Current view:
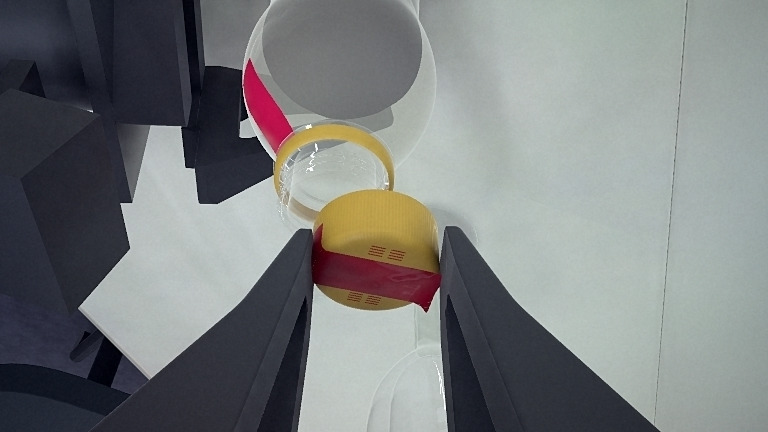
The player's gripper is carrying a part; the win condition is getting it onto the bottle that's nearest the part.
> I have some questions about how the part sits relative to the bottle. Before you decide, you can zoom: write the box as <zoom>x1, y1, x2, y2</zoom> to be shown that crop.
<zoom>200, 10, 530, 340</zoom>
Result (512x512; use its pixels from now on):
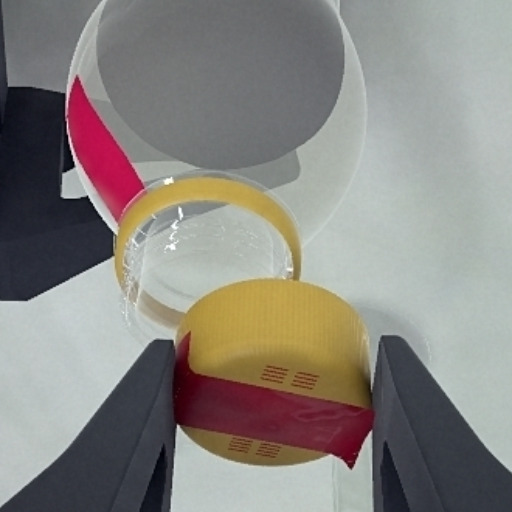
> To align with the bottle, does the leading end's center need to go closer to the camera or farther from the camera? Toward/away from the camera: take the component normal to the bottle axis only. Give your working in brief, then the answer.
Leading end at [272, 347], bottle at [205, 317]
Gap along the axis ≈ 4.7 mm
Pushed straight on, it lands at [272, 326]
Its miss has a component of 5.8 px farther from the camera
Scale that way ≈ 4.65 px/mm
Offset = 5.8 / 4.65 = 1.2 mm
Answer: closer
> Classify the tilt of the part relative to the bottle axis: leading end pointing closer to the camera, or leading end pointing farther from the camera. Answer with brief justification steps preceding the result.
Leading end at [272, 347]
10 mm back along its center line: [271, 398]
If it were straight, that would be at [272, 395]
The difference has a component of 3.1 px farther from the camera
At about 4.62 px/mm, that's 3.1 / 4.62 = 0.7 mm
Its rear end leans asin(0.7 / 10) = 4° that way, so its leading end points closer to the camera
Answer: closer
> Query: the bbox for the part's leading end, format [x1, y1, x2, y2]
[175, 278, 368, 406]
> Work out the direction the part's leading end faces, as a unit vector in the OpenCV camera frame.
[0.00, -0.73, 0.69]
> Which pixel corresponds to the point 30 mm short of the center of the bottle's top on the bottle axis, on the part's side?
[193, 472]
